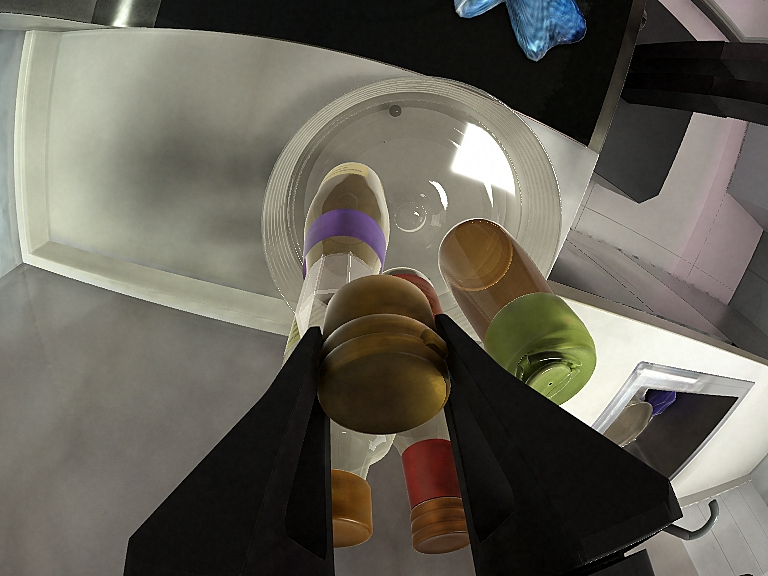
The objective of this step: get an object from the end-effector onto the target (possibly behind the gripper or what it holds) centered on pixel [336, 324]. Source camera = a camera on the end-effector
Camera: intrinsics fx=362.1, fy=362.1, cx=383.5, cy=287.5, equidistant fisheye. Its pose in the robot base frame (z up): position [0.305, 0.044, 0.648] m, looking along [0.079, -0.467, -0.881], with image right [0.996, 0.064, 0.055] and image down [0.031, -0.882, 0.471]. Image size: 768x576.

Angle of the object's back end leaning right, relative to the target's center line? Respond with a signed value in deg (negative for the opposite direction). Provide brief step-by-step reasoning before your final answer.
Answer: Leading end at x=378, y=319
30 mm back along its center line: x=384, y=389
If it were straight, that would be at x=383, y=384
The difference has a component of 1.0 px right
At about 3.97 px/mm, that's 1.0 / 3.97 = 0.3 mm
Its back end leans asin(0.3 / 30) = 1° that way, so its leading end points left
Answer: 1
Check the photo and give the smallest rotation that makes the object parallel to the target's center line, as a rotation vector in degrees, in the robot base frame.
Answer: [-4, -1, 0]
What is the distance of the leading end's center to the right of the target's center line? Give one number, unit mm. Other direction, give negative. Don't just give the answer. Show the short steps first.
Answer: Leading end at x=378, y=319, target at x=336, y=324
Gap along the axis ≈ 3.6 mm
Pushed straight on, it lands at x=377, y=313
Its miss has a component of 41.1 px right
Scale that way ≈ 3.04 px/mm
Offset = 41.1 / 3.04 = 13.5 mm
Answer: 13.5
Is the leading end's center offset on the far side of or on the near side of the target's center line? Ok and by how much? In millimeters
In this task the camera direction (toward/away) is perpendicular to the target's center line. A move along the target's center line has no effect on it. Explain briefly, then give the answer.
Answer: Leading end at x=378, y=319, target at x=336, y=324
Gap along the axis ≈ 3.6 mm
Pushed straight on, it lands at x=377, y=313
Its miss has a component of 11.6 px to the near side
Scale that way ≈ 2.55 px/mm
Offset = 11.6 / 2.55 = 4.5 mm
Answer: Near side, 4.5 mm
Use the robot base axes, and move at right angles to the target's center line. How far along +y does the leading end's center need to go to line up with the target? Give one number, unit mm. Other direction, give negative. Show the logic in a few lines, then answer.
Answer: Move right ≈ -13.5 mm, along [1.00, 0.01, 0.00]
Move to the far side ≈ 4.5 mm, along [0.01, -1.00, 0.00]
y: -13.5 × 0.01 + 4.5 × -1.0 = -4.6 mm
Answer: -4.6
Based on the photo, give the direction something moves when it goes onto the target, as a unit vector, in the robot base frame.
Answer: [0.00, 0.00, -1.00]
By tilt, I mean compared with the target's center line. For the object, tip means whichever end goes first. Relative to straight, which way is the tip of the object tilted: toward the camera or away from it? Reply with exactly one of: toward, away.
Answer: toward
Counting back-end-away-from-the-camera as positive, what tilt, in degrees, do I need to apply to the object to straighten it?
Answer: -4 degrees
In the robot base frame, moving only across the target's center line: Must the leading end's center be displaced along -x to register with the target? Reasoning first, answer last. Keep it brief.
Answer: Move right ≈ -13.5 mm, along [1.00, 0.01, 0.00]
Move to the far side ≈ 4.5 mm, along [0.01, -1.00, 0.00]
x: -13.5 × 1.0 + 4.5 × 0.01 = -13.5 mm
Answer: Yes
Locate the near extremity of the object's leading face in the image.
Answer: x=381, y=272
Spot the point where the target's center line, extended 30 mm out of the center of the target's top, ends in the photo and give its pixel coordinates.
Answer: x=330, y=387
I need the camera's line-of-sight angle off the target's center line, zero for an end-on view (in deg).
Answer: 34°
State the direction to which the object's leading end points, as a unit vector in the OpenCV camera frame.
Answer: [-0.06, -0.53, 0.85]
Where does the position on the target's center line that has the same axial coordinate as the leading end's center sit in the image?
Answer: x=336, y=330
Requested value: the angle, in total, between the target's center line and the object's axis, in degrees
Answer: 4°
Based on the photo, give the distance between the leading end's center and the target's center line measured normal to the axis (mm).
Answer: 14.3 mm
